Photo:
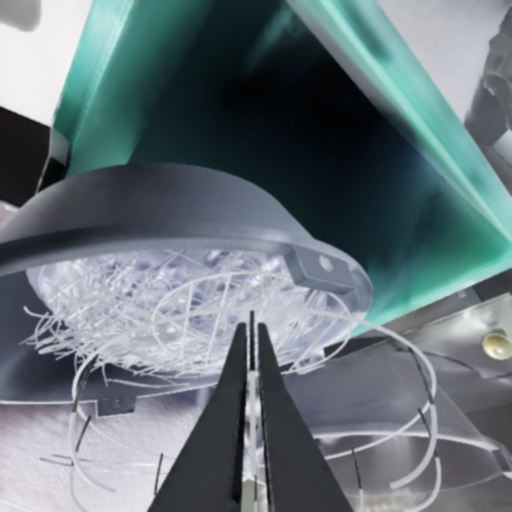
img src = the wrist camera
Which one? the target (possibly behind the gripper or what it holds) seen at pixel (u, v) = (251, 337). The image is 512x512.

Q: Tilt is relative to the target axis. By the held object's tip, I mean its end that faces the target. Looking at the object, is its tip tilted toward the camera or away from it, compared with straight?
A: away

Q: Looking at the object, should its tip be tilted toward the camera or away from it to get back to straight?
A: toward

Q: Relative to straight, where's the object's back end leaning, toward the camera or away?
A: It's leaning toward the camera.

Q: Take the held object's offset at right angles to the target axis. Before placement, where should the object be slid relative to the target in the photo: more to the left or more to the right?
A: It should be slid more to the left.

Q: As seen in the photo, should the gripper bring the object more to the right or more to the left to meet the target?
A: It should bring it more to the left.

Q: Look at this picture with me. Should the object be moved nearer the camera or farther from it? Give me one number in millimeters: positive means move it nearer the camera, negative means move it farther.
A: -17.7 mm

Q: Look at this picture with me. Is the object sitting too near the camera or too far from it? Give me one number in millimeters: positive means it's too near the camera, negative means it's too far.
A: +17.7 mm

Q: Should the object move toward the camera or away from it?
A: away
